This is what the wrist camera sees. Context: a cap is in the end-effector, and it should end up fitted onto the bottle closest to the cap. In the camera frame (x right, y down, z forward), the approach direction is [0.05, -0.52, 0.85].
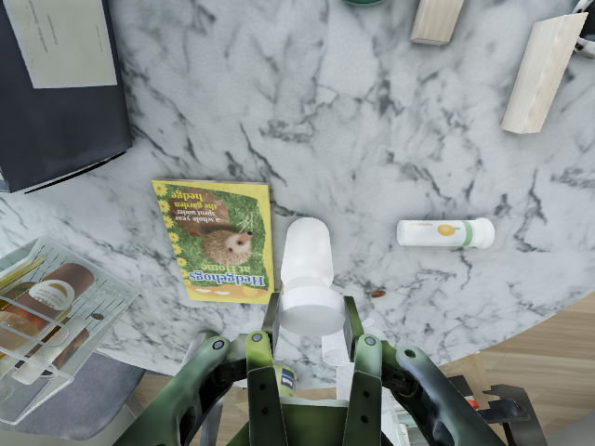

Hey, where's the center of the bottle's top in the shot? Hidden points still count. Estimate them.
(306, 292)
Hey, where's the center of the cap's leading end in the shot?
(312, 304)
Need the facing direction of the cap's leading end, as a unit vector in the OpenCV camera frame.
[0.05, -0.66, 0.75]
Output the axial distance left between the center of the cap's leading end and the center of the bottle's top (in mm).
34
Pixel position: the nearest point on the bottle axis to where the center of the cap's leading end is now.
(305, 326)
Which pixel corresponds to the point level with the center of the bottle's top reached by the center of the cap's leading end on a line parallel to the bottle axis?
(312, 271)
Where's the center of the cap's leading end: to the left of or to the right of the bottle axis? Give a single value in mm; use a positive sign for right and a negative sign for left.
+5
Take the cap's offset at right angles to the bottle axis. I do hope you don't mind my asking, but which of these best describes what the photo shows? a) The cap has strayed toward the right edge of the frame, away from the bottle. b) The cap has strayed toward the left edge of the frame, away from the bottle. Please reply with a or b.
a
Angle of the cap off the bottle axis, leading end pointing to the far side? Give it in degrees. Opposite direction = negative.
-10.2
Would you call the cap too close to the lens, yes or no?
Yes
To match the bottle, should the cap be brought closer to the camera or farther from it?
Farther
